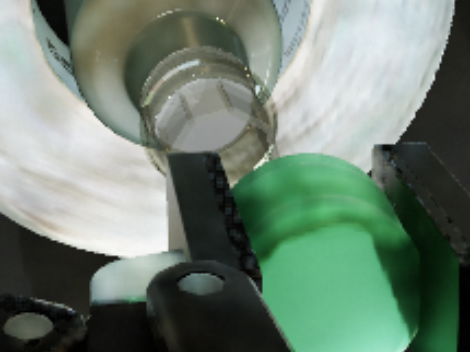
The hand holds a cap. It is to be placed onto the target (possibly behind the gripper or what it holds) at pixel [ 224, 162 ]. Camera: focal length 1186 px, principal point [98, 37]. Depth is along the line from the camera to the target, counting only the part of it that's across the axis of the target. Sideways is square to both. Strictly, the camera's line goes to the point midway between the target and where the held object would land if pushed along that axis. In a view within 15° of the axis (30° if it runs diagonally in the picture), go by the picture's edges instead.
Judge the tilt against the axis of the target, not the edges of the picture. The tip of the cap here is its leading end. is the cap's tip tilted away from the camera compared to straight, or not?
no
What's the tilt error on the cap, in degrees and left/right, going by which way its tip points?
2° right
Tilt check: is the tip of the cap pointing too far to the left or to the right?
right
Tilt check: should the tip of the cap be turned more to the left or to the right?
left
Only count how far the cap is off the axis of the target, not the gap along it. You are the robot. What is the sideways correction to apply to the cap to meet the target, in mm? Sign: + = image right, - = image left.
-6 mm
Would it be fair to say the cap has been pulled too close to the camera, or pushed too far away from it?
pulled
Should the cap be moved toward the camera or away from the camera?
away from the camera
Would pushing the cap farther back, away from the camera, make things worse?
No
